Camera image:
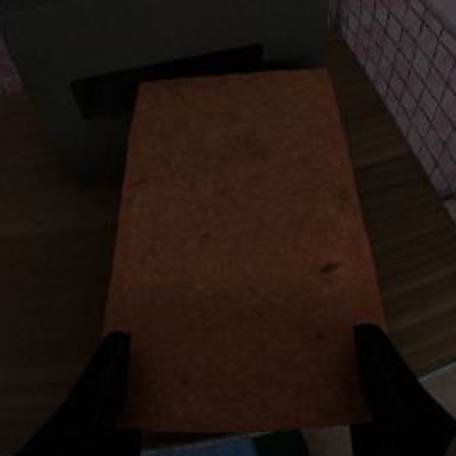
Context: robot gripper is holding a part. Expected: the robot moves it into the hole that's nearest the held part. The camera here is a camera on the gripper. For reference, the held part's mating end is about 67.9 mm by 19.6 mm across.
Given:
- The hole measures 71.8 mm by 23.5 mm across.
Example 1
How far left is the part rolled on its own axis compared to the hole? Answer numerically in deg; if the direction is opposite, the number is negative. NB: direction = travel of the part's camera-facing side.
1
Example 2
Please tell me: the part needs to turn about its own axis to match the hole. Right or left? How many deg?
1° right
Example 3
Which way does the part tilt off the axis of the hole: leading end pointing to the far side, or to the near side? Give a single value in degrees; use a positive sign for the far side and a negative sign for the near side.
2
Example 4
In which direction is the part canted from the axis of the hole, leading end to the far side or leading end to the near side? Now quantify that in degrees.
2° to the far side
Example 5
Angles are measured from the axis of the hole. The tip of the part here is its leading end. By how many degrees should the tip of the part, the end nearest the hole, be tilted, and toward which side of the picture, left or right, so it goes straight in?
11° to the left
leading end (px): (233, 89)
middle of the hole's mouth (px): (169, 84)
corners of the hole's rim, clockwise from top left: (66, 79), (262, 43), (262, 87), (84, 121)
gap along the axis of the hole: 7 mm
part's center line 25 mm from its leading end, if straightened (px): (250, 142)
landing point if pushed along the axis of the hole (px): (228, 75)
